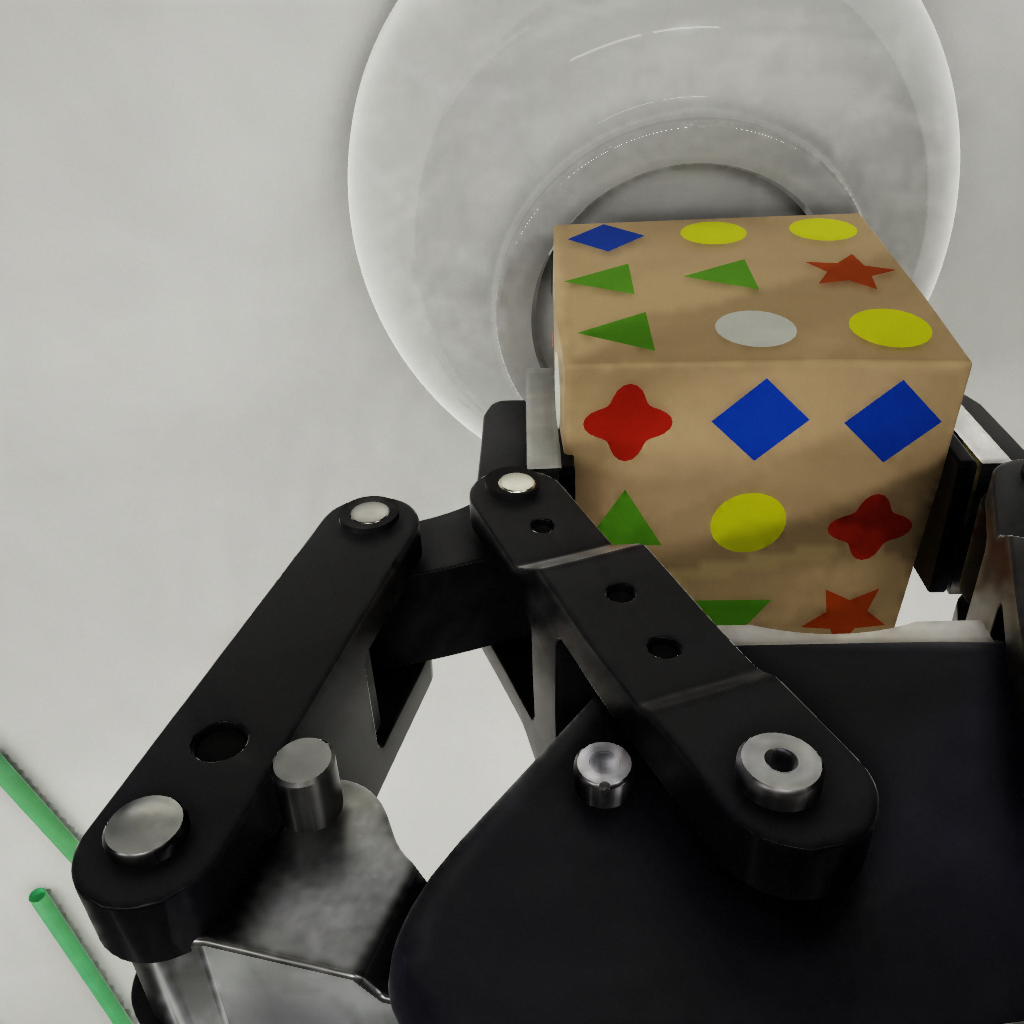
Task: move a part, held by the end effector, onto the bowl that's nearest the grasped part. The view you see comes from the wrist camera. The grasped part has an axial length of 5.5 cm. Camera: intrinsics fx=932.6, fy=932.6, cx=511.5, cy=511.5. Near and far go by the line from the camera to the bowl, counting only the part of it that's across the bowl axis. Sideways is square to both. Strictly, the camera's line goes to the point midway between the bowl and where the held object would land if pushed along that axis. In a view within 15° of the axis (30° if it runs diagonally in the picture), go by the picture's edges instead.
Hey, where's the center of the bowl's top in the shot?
(683, 318)
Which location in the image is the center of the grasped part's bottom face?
(693, 353)
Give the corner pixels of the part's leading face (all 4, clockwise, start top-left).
(552, 221), (858, 210), (812, 464), (556, 471)
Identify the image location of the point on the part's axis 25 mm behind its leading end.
(714, 419)
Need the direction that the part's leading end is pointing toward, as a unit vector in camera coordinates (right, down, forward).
[0.01, -0.60, 0.80]
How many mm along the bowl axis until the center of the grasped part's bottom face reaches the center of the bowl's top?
7.1 mm
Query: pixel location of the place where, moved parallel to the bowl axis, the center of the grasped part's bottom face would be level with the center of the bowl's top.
(687, 336)
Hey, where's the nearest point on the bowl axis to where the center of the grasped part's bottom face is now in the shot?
(688, 334)
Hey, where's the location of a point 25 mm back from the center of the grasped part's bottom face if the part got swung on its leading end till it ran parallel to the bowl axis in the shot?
(715, 420)
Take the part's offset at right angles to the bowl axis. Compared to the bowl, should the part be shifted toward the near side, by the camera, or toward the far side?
Toward the near side, 4.1 mm.
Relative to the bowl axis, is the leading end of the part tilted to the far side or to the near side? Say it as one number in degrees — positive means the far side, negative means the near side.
0.5
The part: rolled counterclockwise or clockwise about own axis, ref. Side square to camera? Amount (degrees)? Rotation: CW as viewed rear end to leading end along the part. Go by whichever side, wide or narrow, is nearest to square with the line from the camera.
19.5 deg clockwise
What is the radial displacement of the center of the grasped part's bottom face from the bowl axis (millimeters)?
4.1
